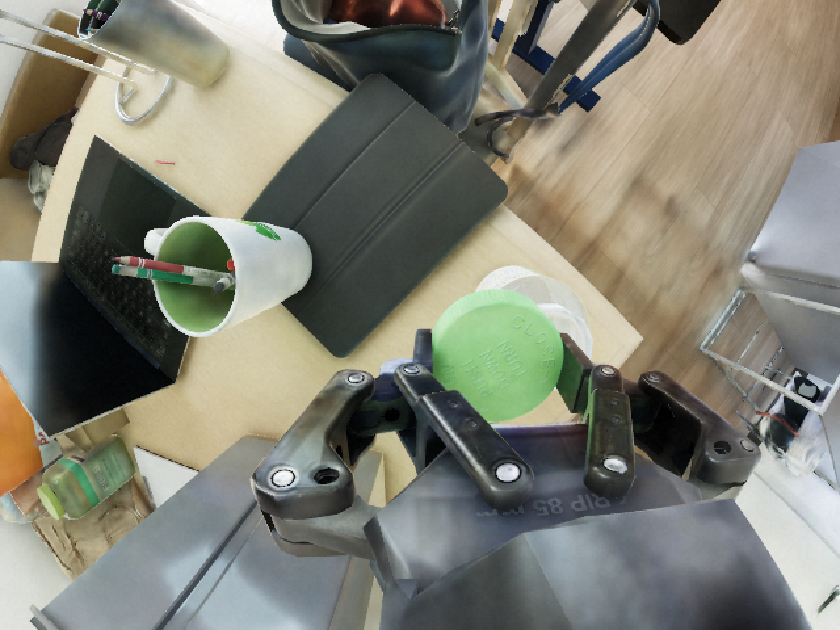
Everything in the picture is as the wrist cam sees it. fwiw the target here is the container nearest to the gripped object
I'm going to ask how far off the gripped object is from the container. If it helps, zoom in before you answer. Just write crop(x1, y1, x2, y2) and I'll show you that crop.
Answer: crop(310, 170, 690, 550)
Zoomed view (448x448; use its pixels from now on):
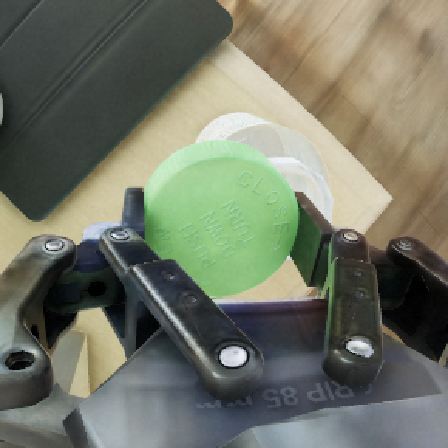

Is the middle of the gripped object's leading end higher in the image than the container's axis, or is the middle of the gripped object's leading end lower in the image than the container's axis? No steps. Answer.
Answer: Higher

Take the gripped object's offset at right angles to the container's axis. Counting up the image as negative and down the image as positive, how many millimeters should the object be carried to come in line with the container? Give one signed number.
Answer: +12.7 mm

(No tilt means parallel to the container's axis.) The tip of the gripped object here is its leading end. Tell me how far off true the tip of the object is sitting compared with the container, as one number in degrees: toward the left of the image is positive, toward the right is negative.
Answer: 3°

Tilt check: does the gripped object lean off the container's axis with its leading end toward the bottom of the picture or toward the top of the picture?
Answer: Up

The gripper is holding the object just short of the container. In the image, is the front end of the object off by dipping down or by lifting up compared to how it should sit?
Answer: up

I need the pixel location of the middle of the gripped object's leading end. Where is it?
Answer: (214, 210)

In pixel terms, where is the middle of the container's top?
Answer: (285, 213)

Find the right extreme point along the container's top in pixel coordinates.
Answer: (333, 213)

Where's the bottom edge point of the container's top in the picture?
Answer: (280, 262)

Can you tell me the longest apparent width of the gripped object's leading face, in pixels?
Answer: 146 px

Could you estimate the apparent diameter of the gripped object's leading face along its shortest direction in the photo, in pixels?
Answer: 130 px

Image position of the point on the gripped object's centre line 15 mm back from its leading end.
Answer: (220, 228)

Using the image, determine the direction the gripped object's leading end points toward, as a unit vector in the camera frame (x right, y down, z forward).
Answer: [0.03, -0.35, 0.93]

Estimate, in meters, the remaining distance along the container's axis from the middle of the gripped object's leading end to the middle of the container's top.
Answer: 0.0379 m

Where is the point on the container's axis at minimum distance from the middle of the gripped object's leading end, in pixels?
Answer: (308, 240)
